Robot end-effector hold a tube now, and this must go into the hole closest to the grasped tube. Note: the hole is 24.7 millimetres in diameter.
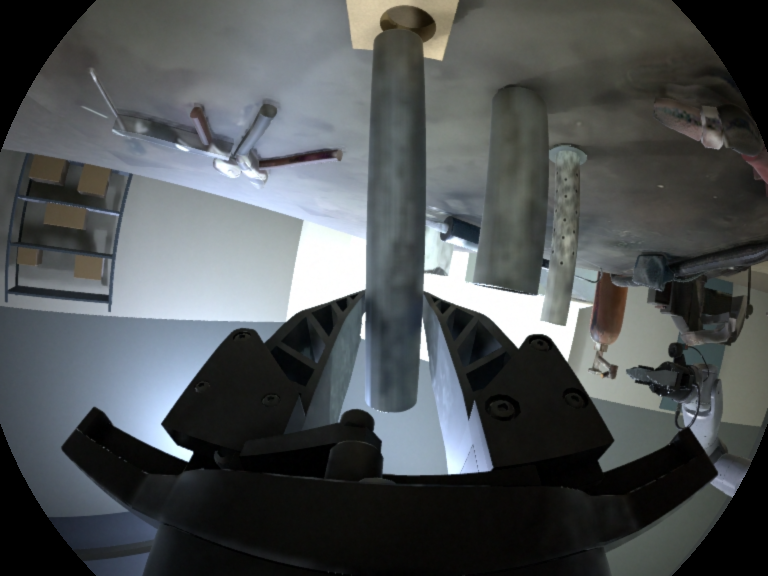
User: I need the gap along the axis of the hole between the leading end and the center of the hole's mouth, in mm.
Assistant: 6 mm
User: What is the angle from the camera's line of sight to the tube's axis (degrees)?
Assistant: 48°
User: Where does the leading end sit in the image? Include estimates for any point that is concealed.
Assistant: (398, 43)
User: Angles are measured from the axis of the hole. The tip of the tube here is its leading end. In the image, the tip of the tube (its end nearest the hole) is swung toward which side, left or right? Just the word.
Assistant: left
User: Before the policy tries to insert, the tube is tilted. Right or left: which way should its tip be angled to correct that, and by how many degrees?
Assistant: Right, 10 degrees
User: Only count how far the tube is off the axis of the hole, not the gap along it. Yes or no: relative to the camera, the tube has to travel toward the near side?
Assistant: Yes
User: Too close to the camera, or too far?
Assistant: Too far.
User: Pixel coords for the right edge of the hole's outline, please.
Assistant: (435, 32)
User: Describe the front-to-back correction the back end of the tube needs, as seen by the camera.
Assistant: Leaning toward the camera
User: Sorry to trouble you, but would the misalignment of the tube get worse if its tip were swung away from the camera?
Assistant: No
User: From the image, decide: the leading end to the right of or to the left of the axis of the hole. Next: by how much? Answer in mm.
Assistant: Left, 2 mm
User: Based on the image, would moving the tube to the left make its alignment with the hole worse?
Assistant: Yes
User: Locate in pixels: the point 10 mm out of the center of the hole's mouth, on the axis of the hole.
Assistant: (404, 38)
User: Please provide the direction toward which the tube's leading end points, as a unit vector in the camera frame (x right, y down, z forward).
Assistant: [0.02, -0.99, -0.14]
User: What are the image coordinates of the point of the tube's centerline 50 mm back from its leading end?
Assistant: (397, 136)
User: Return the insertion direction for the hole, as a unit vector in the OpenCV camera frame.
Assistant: [0.18, -0.98, -0.03]
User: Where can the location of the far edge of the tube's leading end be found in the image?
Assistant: (394, 57)
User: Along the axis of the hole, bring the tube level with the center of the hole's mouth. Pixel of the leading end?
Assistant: (400, 36)
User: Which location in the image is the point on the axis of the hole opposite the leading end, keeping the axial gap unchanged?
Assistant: (405, 33)
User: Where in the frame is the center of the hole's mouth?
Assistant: (407, 25)
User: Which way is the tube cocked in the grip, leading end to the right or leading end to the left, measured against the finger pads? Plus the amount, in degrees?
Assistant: 0°
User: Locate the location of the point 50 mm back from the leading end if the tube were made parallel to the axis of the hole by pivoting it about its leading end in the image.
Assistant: (377, 128)
